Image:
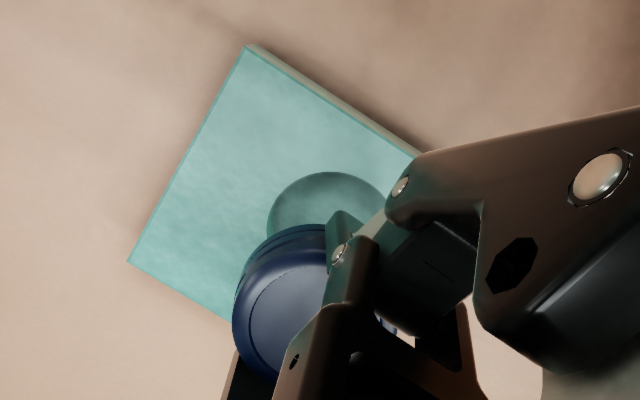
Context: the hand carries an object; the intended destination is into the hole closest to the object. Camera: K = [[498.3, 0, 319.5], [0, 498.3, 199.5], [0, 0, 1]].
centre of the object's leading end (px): [313, 293]
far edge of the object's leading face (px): [301, 357]
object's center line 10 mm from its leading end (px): [314, 309]
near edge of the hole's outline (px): [343, 172]
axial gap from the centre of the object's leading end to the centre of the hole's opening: 30.1 mm
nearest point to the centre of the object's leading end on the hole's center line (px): [324, 274]
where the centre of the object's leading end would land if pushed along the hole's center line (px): [321, 251]
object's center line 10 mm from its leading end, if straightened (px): [309, 310]
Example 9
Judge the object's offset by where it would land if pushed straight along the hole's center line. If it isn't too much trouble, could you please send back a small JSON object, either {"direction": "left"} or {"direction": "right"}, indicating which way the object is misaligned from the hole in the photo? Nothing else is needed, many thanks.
{"direction": "left"}
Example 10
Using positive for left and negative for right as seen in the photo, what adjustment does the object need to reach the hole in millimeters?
-2.2 mm
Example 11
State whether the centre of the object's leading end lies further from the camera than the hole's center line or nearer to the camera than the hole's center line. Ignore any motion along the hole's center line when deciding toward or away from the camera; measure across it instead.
further
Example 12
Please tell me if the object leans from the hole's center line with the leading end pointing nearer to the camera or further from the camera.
further
